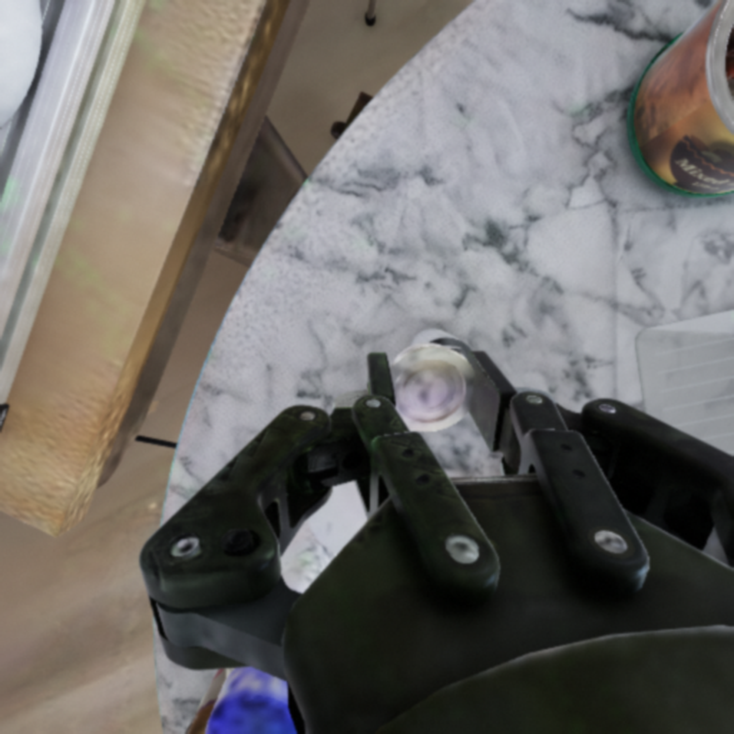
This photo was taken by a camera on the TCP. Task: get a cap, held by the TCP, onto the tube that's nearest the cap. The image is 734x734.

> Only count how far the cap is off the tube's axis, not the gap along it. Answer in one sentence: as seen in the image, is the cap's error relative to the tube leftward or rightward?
Its error is leftward.

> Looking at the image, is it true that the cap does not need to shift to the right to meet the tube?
No

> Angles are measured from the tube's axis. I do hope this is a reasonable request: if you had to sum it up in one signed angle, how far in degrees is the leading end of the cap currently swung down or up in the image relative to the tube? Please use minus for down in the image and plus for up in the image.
+19°

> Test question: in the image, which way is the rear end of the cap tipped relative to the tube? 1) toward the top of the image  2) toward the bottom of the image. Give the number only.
2

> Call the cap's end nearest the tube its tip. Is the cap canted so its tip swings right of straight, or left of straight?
Left
